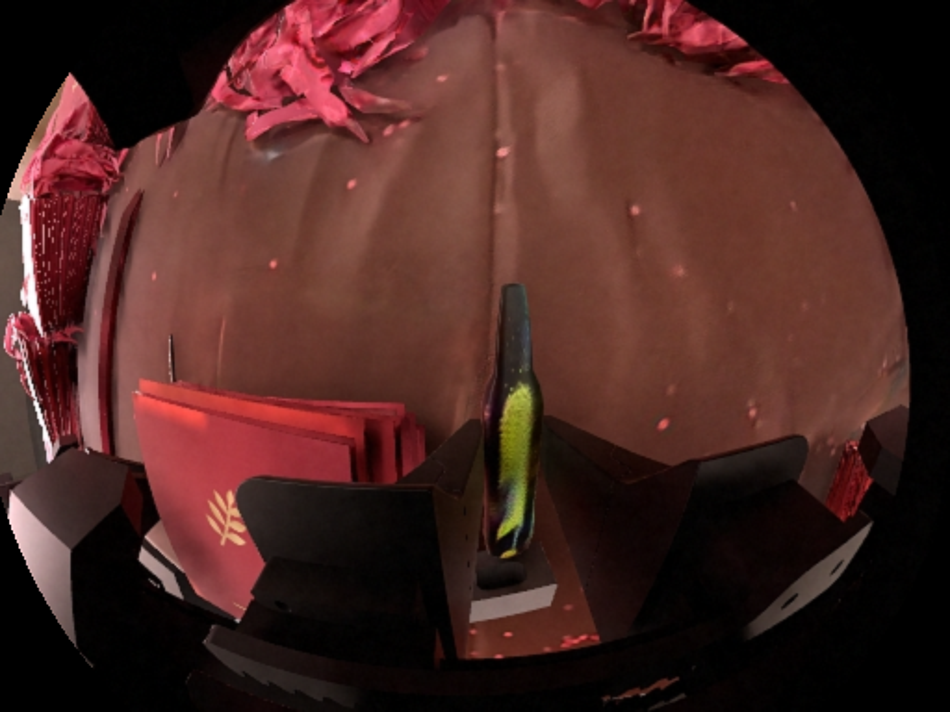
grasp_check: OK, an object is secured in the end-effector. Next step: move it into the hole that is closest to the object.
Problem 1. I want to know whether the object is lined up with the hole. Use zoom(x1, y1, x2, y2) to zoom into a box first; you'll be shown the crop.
zoom(380, 420, 600, 640)
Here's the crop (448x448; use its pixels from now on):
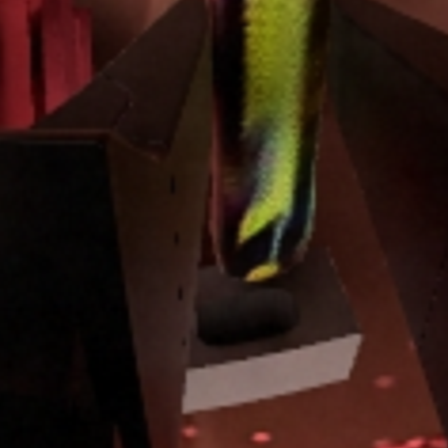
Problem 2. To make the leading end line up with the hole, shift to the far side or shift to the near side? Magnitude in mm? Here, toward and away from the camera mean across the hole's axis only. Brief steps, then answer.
Leading end at (259, 271), hole at (246, 317)
Gap along the axis ≈ 1.0 mm
Pushed straight in, it lands at (259, 273)
Its miss has a component of 44.3 px to the far side
Scale that way ≈ 3.93 px/mm
Offset = 44.3 / 3.93 = 11.3 mm
Answer: 11.3 mm to the near side
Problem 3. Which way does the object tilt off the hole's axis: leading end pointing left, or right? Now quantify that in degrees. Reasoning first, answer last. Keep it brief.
Leading end at (259, 271)
50 mm back along its center line: (267, 100)
If it were straight, that would be at (269, 103)
The difference has a component of 1.9 px left
At about 6.13 px/mm, that's 1.9 / 6.13 = 0.3 mm
Its tail end leans asin(0.3 / 50) = 0° that way
Answer: 0 deg
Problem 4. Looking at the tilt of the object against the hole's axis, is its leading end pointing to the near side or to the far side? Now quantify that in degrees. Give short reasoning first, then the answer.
If it were straight, the object would be seen about 33° from end-on
It's seen about 34° from end-on
Its tail end leans 34 - 33 = 1° to the far side, so its leading end points to the near side
Answer: 1 deg to the near side
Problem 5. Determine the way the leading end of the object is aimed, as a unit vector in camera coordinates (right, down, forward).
[0.03, 0.92, 0.38]
